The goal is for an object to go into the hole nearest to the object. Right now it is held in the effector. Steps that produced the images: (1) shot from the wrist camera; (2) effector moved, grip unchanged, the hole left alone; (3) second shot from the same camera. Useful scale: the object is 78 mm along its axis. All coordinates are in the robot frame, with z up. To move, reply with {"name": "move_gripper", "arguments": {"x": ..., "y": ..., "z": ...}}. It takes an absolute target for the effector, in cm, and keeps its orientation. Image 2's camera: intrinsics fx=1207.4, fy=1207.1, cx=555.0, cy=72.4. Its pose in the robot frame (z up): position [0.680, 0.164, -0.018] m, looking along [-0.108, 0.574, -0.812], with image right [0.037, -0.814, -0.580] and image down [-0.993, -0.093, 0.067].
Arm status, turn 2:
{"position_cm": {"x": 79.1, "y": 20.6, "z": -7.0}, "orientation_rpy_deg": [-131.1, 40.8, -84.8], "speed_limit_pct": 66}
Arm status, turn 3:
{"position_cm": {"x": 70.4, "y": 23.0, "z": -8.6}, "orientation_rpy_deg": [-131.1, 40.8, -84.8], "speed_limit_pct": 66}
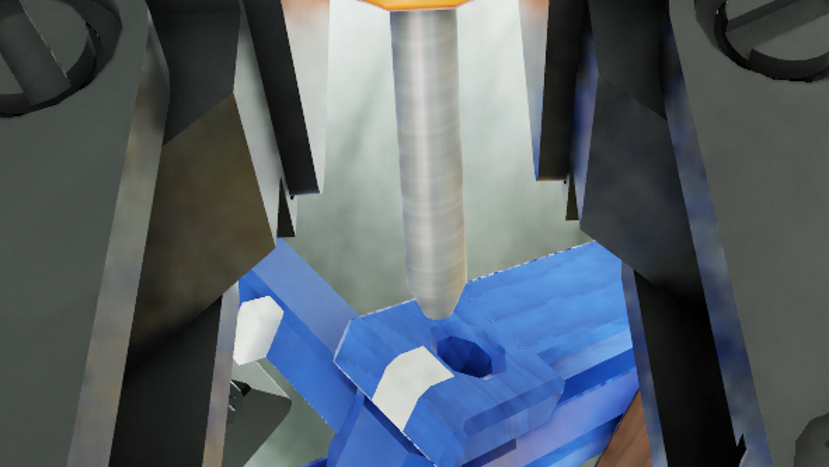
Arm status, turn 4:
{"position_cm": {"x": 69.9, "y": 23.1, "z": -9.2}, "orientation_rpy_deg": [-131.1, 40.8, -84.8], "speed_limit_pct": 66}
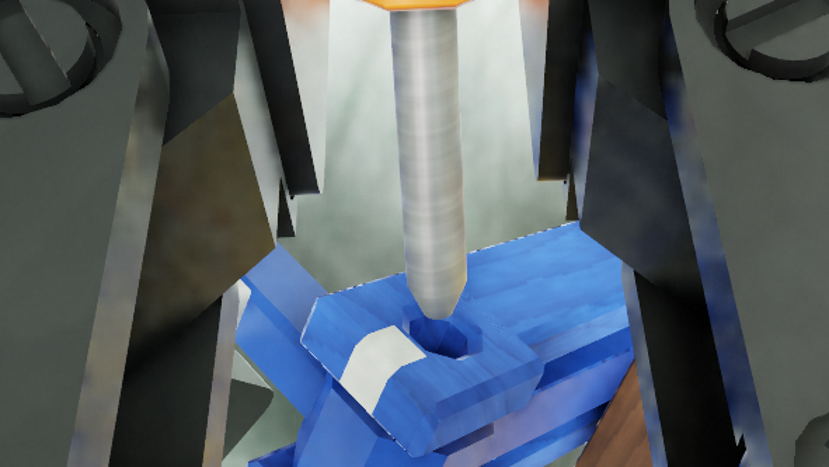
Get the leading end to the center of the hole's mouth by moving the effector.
{"name": "move_gripper", "arguments": {"x": 69.6, "y": 23.3, "z": -9.5}}

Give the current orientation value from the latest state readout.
[-131.1, 40.8, -84.8]
